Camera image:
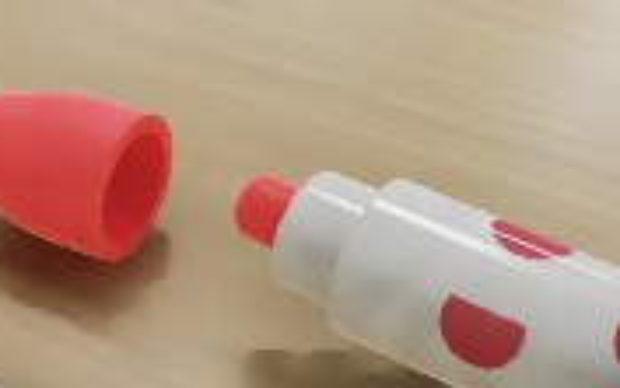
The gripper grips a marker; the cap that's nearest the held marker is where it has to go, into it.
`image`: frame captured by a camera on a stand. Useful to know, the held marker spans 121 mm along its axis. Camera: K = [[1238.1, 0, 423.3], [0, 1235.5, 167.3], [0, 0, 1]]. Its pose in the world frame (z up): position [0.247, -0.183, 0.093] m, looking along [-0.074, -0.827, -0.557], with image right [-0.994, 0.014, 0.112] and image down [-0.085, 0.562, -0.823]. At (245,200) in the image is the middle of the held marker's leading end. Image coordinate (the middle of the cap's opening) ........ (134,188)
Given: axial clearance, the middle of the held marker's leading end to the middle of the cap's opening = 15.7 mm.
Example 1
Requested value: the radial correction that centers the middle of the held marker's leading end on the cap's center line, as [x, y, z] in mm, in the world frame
[-1.4, -3.6, -6.3]
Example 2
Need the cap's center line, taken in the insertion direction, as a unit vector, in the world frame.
[0.93, -0.36, 0.00]
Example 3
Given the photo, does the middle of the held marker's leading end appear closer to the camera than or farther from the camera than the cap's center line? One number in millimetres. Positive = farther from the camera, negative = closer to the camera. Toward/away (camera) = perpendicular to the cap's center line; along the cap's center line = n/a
-7
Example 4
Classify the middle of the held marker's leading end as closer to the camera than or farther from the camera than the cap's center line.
Closer
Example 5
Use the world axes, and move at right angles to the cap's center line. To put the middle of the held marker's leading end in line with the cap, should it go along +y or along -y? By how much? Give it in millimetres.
-y, 4 mm
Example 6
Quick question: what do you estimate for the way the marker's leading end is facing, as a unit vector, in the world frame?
[0.88, -0.47, 0.02]
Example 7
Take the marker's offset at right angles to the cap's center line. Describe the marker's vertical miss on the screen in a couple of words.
Too far up
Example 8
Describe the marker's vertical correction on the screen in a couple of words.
Move it down
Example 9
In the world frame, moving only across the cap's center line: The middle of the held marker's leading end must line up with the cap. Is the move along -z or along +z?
-z
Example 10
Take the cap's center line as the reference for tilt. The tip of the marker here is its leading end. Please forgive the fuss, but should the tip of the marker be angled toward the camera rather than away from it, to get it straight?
Yes
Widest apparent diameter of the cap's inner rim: 118 px
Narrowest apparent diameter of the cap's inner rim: 51 px
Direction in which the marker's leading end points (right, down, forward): [-0.88, -0.36, 0.31]
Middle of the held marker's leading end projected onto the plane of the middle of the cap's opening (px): (114,159)
